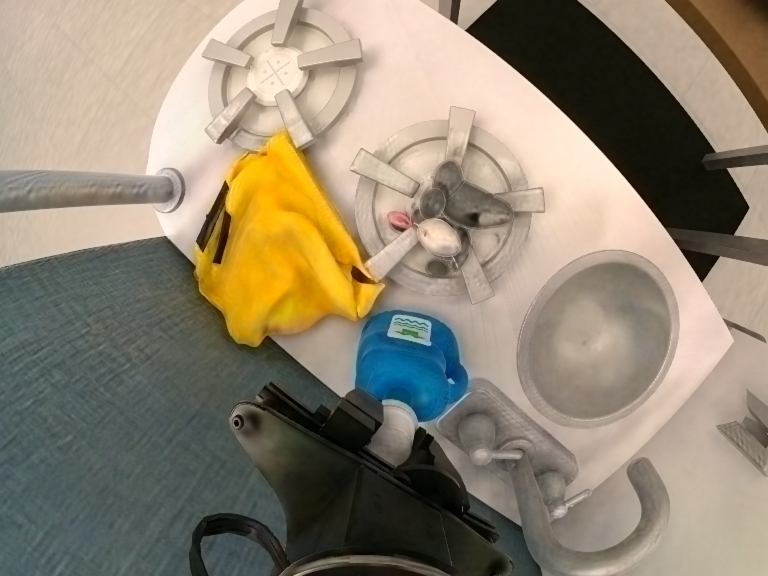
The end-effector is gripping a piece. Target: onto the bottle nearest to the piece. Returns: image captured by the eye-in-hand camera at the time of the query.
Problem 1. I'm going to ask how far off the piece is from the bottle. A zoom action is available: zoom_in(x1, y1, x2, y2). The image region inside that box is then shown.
zoom_in(340, 350, 460, 470)
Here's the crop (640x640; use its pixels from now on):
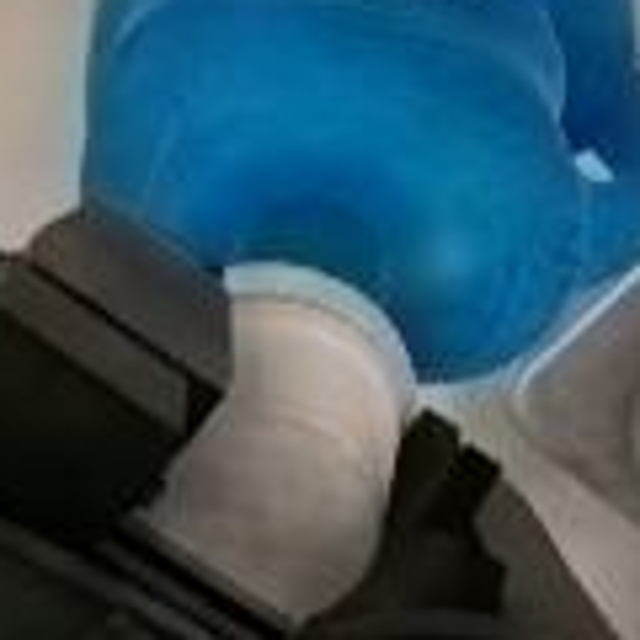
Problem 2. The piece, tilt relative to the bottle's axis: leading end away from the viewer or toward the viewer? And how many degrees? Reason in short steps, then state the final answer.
Leading end at (268, 394)
20 mm back along its center line: (257, 499)
If it were straight, that would be at (241, 529)
The difference has a component of 30.6 px toward the viewer
At about 10.35 px/mm, that's 30.6 / 10.35 = 3.0 mm
Its tail end leans asin(3.0 / 20) = 9° that way, so its leading end points away from the viewer
Answer: Away, 9°
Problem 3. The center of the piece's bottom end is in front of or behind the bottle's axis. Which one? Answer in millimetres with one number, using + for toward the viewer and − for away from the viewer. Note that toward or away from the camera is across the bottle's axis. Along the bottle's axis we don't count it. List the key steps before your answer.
Leading end at (268, 394), bottle at (300, 328)
Gap along the axis ≈ 17.2 mm
Pushed straight on, it lands at (287, 297)
Its miss has a component of 28.0 px toward the viewer
Scale that way ≈ 9.14 px/mm
Offset = 28.0 / 9.14 = 3.1 mm
Answer: 3.1
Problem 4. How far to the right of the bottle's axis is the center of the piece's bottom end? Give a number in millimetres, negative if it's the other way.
-1.7
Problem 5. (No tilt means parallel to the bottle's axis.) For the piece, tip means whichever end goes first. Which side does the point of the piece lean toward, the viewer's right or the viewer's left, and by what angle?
The viewer's left, 2°
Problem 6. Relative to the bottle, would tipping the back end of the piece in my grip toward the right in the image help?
No
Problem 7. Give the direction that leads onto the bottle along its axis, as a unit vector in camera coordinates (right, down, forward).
[0.12, -0.19, 0.97]
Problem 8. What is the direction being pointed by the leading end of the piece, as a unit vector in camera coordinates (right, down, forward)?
[0.06, -0.05, 1.00]
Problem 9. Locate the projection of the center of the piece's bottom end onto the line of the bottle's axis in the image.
(282, 427)
